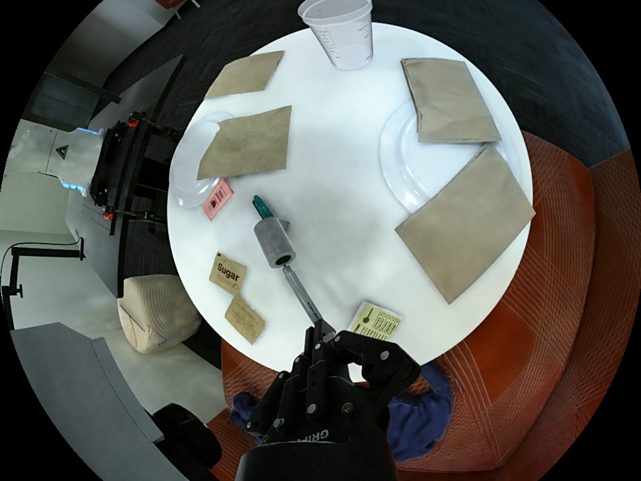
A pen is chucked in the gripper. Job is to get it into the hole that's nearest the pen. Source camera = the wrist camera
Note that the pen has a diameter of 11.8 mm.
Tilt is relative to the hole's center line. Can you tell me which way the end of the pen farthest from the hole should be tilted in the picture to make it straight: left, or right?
Left
